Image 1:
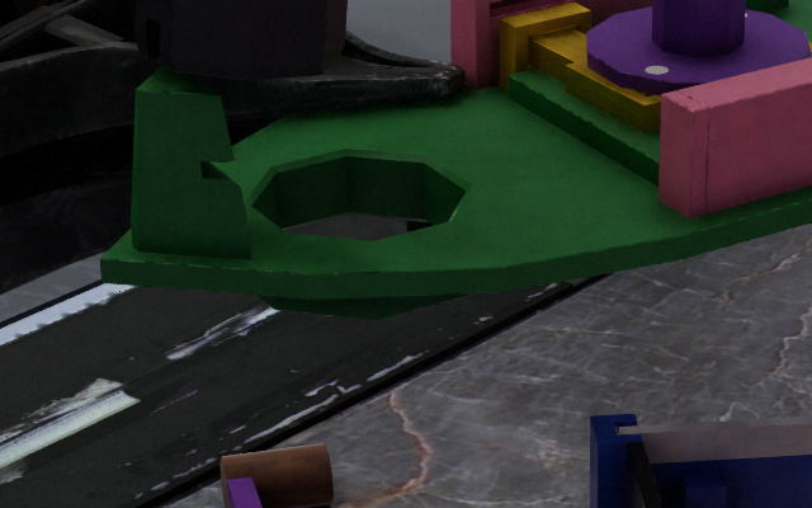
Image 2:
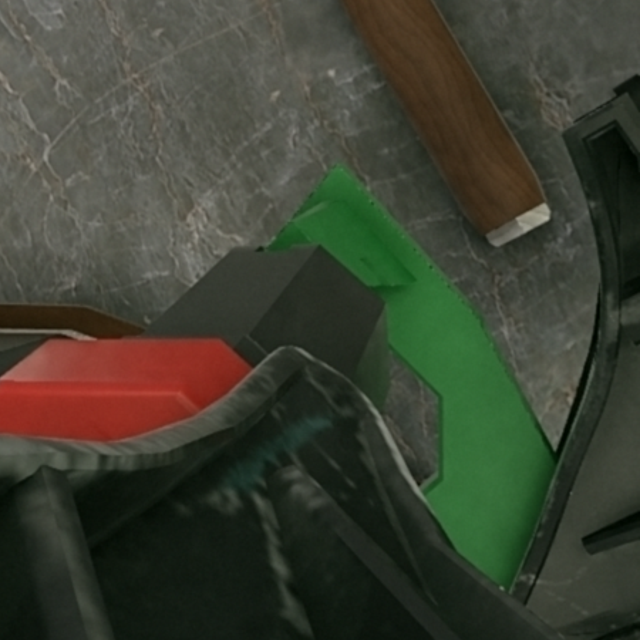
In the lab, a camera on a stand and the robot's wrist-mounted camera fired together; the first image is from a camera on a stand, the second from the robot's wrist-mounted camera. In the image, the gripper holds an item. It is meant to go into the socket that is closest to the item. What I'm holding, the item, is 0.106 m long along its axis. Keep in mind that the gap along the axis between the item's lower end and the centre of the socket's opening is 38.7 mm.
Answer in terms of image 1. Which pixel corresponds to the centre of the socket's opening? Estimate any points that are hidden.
[360, 194]

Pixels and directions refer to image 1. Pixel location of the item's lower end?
[239, 58]

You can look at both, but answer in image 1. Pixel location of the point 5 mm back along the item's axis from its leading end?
[240, 34]

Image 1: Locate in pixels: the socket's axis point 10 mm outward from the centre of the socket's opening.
[359, 152]

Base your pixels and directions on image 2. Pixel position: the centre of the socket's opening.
[340, 432]

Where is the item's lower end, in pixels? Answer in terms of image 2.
[288, 338]

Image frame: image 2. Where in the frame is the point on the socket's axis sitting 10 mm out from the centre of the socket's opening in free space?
[329, 442]

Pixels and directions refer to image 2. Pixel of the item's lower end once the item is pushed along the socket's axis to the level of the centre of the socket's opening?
[336, 314]

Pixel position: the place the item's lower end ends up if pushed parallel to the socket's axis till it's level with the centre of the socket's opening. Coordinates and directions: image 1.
[249, 224]

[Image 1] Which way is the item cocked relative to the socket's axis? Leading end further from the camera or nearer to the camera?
Nearer

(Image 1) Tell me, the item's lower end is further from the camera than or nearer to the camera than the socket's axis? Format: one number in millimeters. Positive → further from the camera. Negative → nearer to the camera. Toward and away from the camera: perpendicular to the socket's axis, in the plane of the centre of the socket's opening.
-13

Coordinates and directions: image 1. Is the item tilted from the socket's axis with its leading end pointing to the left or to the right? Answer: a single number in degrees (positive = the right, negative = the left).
-6

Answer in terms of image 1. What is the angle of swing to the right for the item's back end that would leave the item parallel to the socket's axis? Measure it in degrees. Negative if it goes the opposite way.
-6
